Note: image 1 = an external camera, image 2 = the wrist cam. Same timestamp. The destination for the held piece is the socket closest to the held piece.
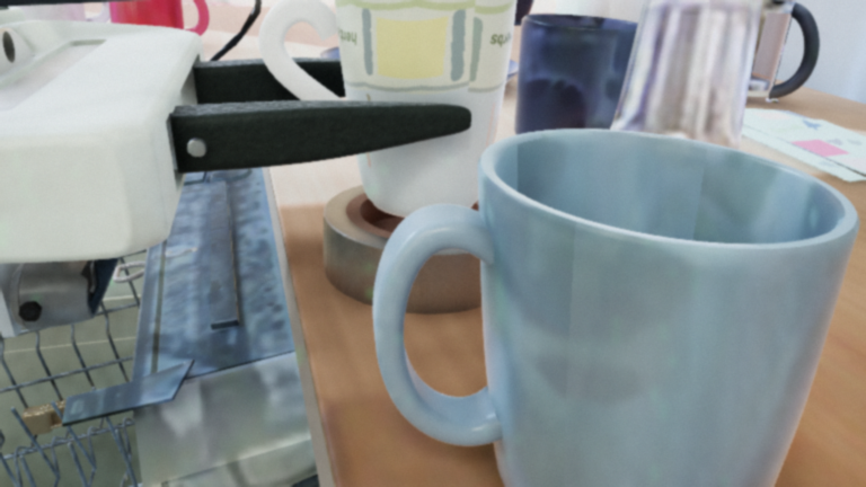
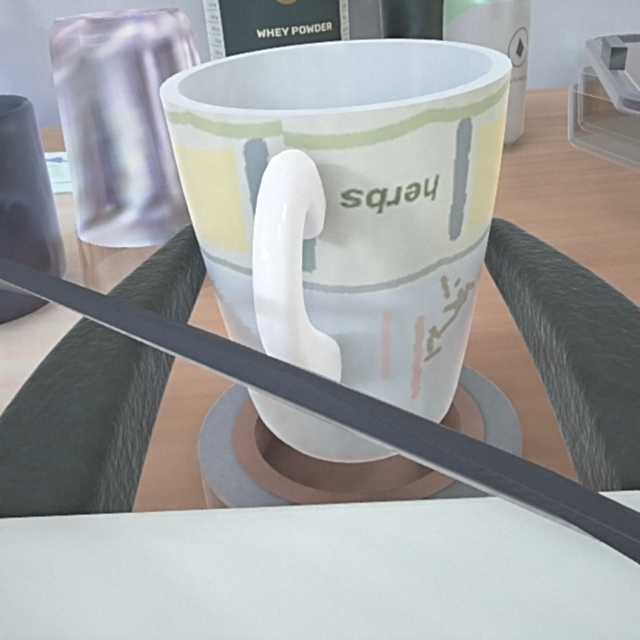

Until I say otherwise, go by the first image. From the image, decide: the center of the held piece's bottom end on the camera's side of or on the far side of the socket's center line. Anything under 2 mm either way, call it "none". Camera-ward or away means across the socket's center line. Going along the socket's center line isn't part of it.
none

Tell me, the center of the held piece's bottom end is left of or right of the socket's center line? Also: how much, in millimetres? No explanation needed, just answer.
0.3 mm left

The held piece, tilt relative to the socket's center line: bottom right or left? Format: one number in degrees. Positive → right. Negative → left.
2.7
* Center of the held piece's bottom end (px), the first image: (423, 199)
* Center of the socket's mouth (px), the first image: (423, 211)
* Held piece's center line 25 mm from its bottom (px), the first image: (424, 144)
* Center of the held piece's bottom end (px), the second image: (354, 405)
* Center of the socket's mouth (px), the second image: (356, 421)
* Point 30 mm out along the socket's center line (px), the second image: (351, 327)
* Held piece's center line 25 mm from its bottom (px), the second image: (349, 327)
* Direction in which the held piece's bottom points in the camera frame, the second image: [0.08, 0.86, 0.51]
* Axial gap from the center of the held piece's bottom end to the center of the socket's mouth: 5.8 mm
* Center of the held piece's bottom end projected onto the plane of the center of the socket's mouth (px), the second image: (355, 422)
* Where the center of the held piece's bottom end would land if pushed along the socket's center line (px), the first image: (422, 211)

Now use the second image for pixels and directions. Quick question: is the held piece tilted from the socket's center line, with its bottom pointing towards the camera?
No

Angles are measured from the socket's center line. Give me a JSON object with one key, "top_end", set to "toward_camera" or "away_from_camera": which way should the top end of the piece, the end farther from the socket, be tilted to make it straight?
{"top_end": "away_from_camera"}
